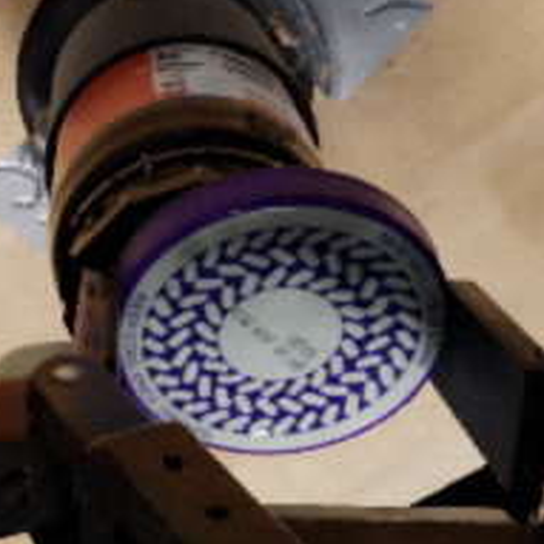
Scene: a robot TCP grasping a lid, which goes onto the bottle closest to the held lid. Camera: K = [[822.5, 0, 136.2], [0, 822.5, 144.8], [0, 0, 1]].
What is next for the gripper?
Swing the lid's rear end 5° toward the viewer, pivoting on its leading end. Move the lid 13.4 mm to the left and 0.8 mm away from the viewer. Then guide it straight on.
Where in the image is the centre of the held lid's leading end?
(273, 306)
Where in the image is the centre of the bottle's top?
(206, 309)
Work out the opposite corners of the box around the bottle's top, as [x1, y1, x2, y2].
[64, 182, 350, 419]
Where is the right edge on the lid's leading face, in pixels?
(440, 275)
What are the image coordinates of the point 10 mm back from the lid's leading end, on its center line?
(281, 341)
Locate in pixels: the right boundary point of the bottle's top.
(350, 280)
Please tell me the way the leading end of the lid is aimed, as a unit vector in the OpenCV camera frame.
[-0.01, -0.49, 0.87]
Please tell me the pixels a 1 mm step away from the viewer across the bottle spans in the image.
4.0
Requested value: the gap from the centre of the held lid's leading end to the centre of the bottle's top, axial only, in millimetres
4.7 mm
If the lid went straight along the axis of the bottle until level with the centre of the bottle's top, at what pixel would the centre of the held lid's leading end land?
(269, 293)
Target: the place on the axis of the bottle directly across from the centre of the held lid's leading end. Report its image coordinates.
(208, 323)
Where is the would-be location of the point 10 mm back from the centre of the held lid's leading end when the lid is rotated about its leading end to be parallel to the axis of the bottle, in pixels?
(282, 337)
